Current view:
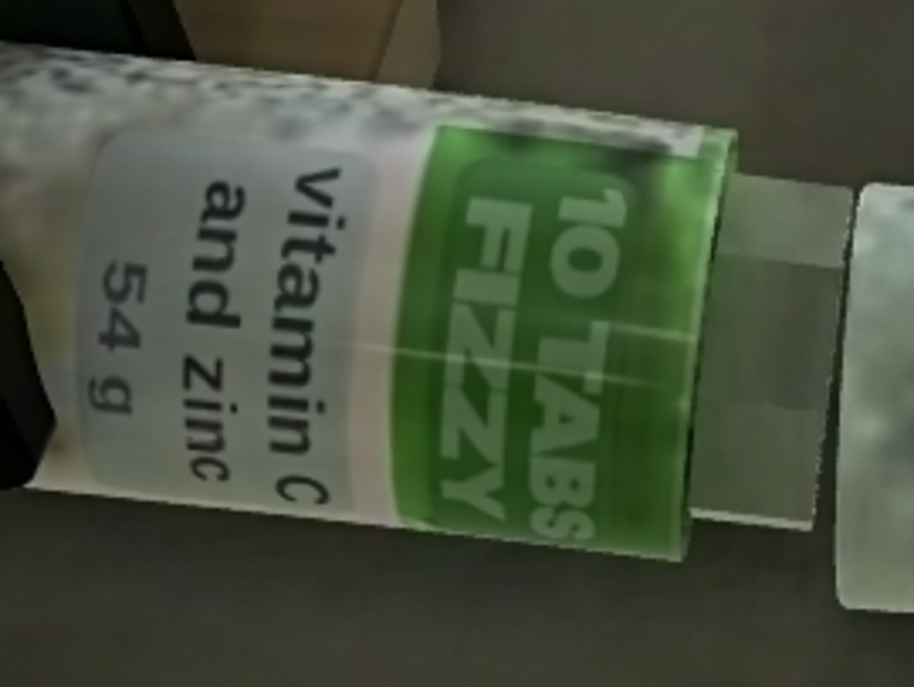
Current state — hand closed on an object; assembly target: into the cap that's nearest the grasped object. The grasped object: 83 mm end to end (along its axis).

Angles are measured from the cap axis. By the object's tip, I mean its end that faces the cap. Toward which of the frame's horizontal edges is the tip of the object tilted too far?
Toward the bottom edge
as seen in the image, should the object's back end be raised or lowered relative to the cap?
it should be lowered.
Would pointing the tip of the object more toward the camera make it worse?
No
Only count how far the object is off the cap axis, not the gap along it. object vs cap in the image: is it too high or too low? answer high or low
high
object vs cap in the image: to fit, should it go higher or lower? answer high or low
low
